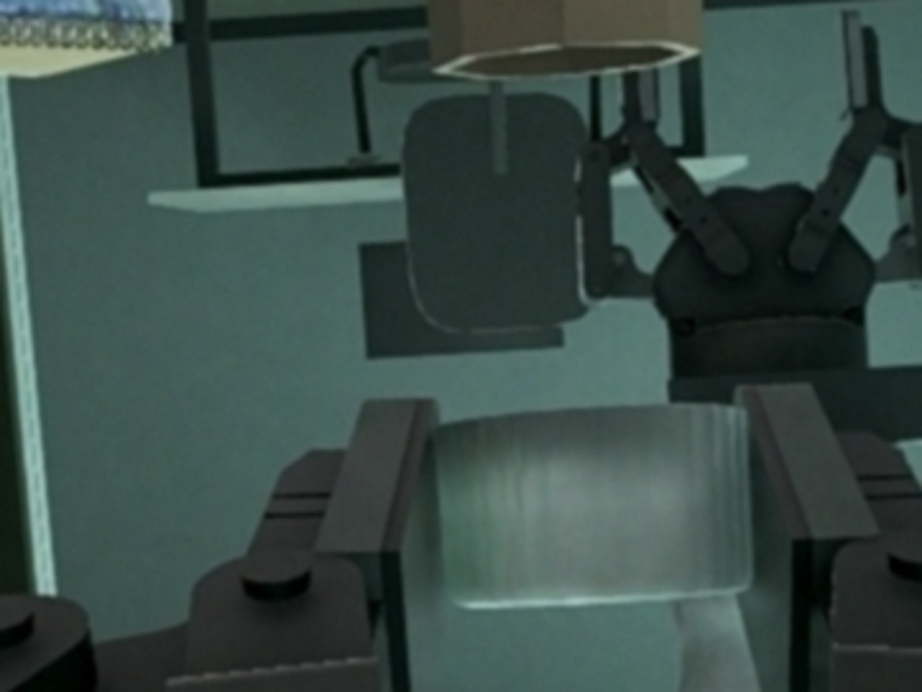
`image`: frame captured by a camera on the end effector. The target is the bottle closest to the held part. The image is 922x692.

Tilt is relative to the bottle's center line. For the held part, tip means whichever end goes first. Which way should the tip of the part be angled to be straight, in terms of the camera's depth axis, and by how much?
Toward the camera, 10°
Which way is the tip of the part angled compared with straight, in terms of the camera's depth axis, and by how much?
Away from the camera, 10°
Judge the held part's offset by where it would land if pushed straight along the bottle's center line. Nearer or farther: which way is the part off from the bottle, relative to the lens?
Farther
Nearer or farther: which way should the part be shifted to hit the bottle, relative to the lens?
Nearer
